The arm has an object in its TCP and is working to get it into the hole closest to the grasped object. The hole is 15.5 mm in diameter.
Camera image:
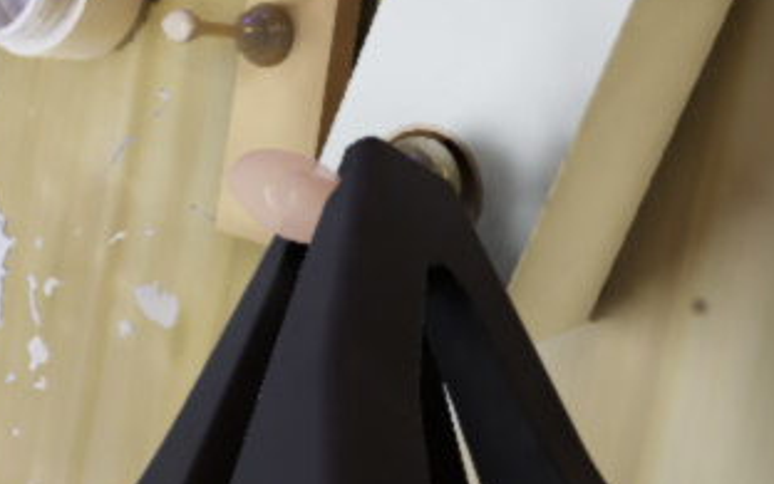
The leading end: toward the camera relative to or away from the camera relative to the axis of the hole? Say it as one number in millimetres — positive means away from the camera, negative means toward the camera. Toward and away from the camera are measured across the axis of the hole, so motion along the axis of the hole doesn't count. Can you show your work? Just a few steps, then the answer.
Leading end at (422, 184), hole at (421, 190)
Gap along the axis ≈ 6.4 mm
Pushed straight in, it lands at (447, 181)
Its miss has a component of 27.5 px toward the camera
Scale that way ≈ 7.01 px/mm
Offset = 27.5 / 7.01 = 3.9 mm
So: -3.9
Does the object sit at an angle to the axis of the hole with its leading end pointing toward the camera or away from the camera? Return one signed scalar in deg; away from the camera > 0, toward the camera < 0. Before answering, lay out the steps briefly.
If it were straight, the object would be seen about 30° from end-on
It's seen about 34° from end-on
Its back end leans 34 - 30 = 4° away from the camera, so its leading end points toward the camera
So: -4
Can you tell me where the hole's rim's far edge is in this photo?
(368, 196)
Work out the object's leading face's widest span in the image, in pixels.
94 px
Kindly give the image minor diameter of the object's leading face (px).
78 px
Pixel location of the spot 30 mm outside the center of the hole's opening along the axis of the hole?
(276, 207)
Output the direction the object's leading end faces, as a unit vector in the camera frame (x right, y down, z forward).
[0.60, 0.02, 0.80]
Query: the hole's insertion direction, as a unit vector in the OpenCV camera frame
[0.54, 0.03, 0.84]
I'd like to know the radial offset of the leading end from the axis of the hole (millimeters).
4.0 mm
